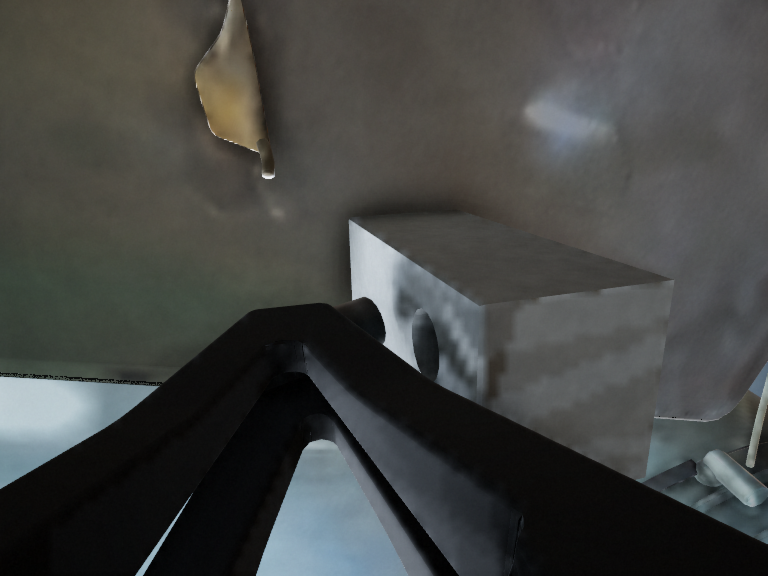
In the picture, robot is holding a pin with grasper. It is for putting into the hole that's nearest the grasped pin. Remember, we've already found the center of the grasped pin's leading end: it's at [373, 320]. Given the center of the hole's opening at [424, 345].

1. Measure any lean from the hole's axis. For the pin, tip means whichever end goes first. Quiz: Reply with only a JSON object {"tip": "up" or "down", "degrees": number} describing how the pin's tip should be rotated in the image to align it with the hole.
{"tip": "down", "degrees": 11}
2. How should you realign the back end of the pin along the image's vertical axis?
Tilt it up
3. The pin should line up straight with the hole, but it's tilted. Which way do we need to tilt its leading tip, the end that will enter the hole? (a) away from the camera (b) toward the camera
b
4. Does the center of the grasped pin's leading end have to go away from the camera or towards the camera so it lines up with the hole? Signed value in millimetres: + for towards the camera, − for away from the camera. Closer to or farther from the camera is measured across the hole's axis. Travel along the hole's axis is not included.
12.4
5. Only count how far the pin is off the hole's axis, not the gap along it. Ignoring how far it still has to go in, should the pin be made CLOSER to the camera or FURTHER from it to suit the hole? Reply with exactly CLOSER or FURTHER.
CLOSER
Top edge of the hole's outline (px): [419, 308]
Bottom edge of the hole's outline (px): [430, 383]
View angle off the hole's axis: 71°
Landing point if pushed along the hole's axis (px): [398, 317]
